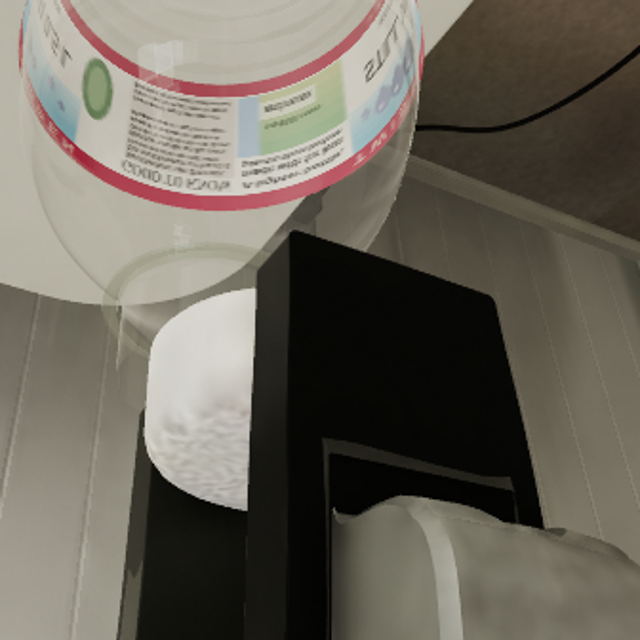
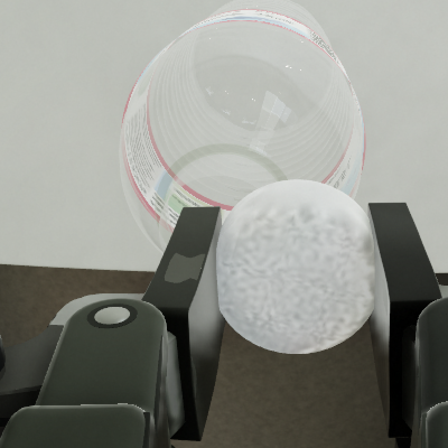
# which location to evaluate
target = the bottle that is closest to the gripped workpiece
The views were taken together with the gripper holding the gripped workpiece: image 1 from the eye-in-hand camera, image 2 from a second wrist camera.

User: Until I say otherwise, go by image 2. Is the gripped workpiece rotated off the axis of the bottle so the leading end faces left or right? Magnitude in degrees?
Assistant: 1.3° right
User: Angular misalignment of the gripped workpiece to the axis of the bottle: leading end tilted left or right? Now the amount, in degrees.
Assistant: 1.3° right
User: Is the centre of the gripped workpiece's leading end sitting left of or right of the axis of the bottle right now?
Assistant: right
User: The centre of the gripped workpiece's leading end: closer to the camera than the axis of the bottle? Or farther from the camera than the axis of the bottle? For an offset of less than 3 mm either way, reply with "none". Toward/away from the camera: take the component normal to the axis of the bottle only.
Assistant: none
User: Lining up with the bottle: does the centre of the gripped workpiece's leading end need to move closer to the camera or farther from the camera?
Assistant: closer
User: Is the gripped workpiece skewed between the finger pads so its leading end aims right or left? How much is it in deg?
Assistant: 0.1° right
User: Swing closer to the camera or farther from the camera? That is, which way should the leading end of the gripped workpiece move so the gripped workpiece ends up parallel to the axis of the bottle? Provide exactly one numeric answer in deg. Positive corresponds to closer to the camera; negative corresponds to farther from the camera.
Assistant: 1.4
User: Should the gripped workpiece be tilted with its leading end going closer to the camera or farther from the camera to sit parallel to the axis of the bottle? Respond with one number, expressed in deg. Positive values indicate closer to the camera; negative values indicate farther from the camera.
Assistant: 1.4
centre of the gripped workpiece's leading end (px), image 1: (283, 362)
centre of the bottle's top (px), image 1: (207, 385)
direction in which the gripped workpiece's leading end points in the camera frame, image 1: [0.09, -0.79, 0.61]
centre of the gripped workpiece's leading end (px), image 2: (297, 255)
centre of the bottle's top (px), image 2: (220, 234)
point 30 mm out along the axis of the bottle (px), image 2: (198, 320)
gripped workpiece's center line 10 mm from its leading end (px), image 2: (296, 281)
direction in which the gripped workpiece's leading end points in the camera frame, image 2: [0.08, -0.24, 0.97]
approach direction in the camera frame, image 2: [0.06, -0.27, 0.96]
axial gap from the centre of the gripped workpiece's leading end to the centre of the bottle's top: 3.5 mm
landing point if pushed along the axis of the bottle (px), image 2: (297, 247)
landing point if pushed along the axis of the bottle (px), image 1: (282, 335)
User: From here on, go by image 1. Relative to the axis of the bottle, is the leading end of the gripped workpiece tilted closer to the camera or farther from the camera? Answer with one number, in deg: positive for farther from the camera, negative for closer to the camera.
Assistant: -0.3
